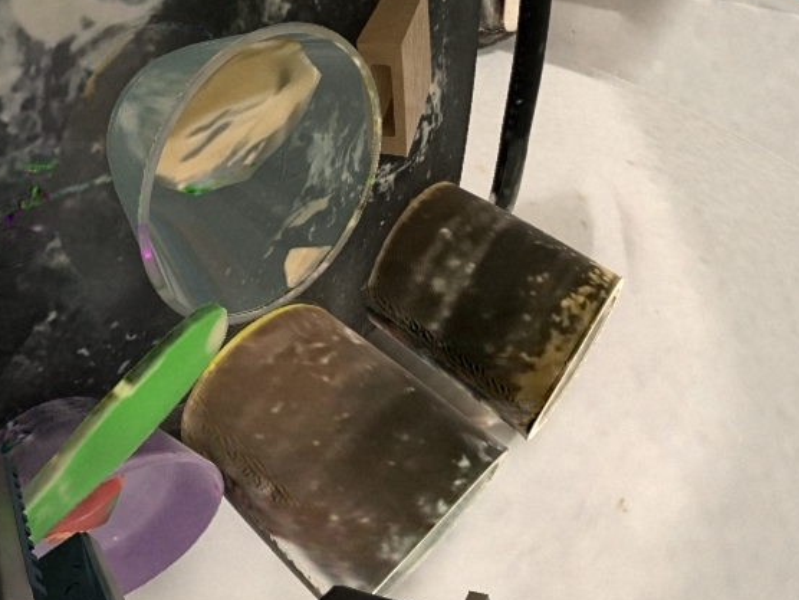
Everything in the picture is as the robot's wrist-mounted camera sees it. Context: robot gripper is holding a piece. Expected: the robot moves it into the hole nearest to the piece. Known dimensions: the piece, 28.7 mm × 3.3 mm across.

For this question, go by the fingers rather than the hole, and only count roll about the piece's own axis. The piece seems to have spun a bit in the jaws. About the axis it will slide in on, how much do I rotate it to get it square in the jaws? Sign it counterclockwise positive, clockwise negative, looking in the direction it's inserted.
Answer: 36°
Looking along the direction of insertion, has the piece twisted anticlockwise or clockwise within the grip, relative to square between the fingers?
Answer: clockwise
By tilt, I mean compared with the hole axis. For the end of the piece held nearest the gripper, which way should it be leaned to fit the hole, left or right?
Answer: right
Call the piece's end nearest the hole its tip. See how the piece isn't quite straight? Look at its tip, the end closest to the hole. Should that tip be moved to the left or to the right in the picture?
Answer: Left
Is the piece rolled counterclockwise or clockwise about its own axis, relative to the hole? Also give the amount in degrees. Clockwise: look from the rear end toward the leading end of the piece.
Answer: 12° clockwise
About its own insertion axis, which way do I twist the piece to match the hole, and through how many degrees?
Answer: Counterclockwise, through 12 degrees.
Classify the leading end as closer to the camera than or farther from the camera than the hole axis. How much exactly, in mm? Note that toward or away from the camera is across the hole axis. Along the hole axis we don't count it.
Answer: 2 mm closer
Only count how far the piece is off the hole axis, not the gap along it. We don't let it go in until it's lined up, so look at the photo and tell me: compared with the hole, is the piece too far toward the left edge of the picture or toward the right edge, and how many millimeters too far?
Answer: Toward the left edge, 13 mm
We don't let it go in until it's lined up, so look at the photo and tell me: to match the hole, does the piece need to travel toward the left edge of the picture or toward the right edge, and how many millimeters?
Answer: Toward the right edge, 13 mm
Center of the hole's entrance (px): [383, 101]
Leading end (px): [224, 316]
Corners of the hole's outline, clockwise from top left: [370, 63], [390, 65], [395, 137], [376, 135]
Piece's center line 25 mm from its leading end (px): [160, 385]
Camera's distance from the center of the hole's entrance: 22.0 cm
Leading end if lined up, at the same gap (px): [267, 344]
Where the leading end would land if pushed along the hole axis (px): [355, 83]
